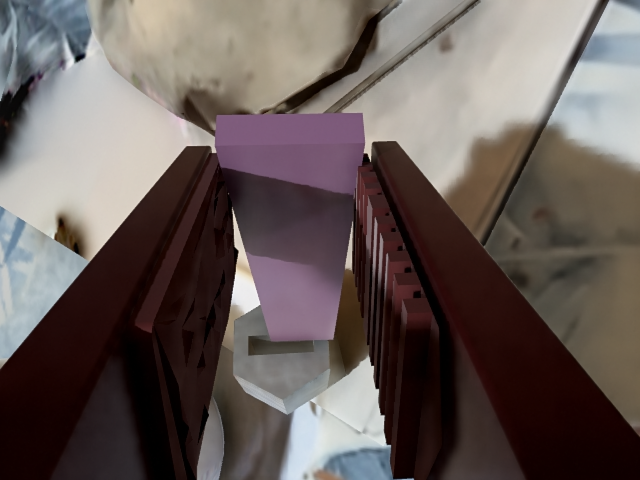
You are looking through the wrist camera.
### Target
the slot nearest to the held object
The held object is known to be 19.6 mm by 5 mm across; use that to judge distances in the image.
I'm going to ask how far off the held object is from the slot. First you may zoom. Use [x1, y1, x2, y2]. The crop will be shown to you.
[230, 230, 390, 390]
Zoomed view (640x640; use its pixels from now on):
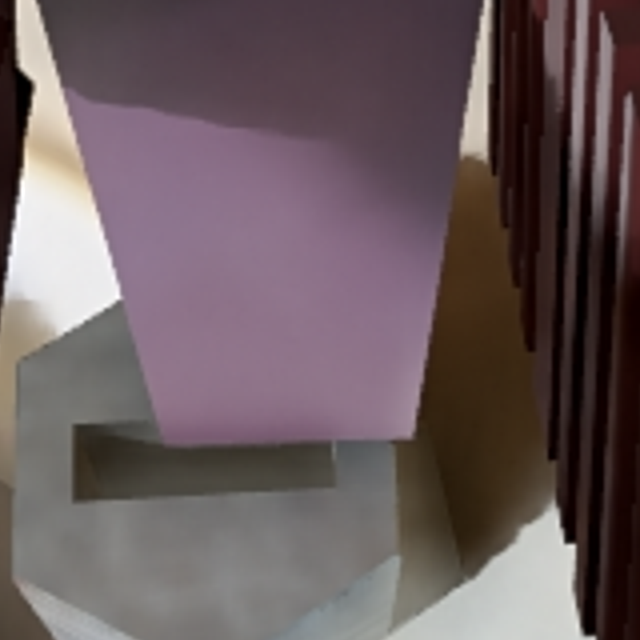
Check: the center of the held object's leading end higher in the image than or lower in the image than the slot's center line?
Higher
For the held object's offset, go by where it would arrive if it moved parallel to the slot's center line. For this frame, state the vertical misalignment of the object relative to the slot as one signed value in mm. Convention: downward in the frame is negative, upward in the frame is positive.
+2.9 mm
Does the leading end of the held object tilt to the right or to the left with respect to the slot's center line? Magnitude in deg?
0°
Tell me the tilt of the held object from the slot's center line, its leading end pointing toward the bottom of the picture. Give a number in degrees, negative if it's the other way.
0
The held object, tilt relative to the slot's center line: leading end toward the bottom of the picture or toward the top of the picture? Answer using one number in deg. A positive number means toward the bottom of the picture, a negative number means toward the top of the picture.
0
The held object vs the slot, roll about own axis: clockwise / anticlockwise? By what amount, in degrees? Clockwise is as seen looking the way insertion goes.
1° clockwise
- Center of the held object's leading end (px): (288, 410)
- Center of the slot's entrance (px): (204, 455)
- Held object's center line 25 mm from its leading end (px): (282, 313)
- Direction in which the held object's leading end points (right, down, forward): [-0.02, 0.43, 0.90]
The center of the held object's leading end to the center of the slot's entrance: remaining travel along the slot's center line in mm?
Hard to tell when looking along the axis: probably 0 to 18 mm. A side view would settle it.
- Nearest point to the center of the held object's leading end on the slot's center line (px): (202, 446)
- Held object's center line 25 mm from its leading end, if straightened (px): (281, 310)
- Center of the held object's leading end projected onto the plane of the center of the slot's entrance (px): (288, 420)
